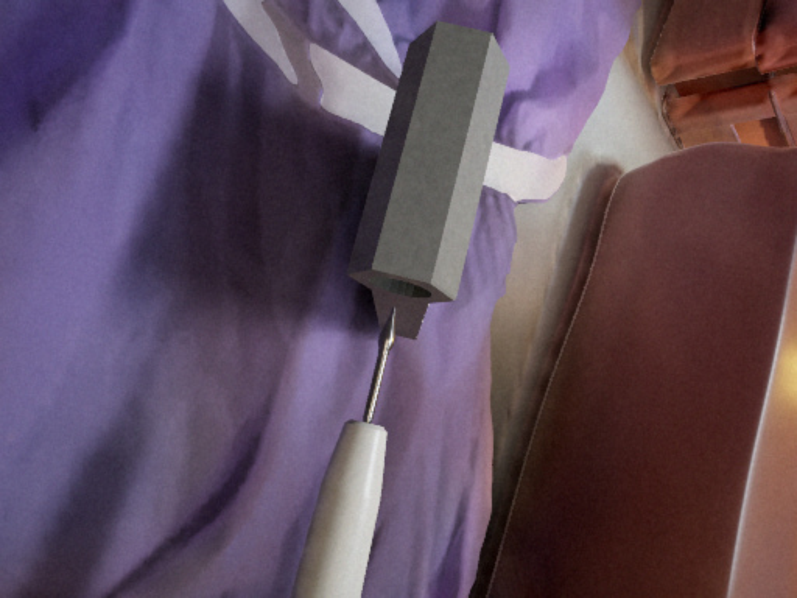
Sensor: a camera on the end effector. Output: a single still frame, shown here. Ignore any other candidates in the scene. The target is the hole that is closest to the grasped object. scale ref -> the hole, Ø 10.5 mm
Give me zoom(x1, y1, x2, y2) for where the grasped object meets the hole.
zoom(210, 220, 520, 530)
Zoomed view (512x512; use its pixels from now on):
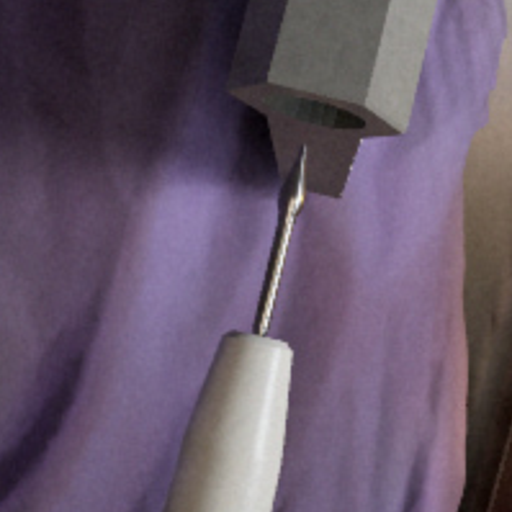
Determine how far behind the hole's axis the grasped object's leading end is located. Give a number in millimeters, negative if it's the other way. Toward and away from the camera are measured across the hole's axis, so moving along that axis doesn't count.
1.7
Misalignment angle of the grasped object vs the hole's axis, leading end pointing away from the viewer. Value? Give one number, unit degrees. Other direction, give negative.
1
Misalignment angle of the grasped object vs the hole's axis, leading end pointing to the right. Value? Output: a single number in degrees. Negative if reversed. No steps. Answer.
-1
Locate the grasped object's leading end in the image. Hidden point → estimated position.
[304, 144]
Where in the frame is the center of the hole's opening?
[314, 112]
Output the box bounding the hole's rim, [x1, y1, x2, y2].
[263, 95, 366, 129]
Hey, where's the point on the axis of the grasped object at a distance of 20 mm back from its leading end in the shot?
[258, 342]
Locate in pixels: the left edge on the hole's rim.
[263, 99]
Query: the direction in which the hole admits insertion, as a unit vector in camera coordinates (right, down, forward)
[0.24, -0.95, 0.20]
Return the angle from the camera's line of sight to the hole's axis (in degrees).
77°
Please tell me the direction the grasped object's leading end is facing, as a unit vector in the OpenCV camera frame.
[0.22, -0.95, 0.22]
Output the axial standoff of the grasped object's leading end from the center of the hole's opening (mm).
3.0 mm
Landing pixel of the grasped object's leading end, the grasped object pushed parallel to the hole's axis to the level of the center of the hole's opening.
[311, 115]
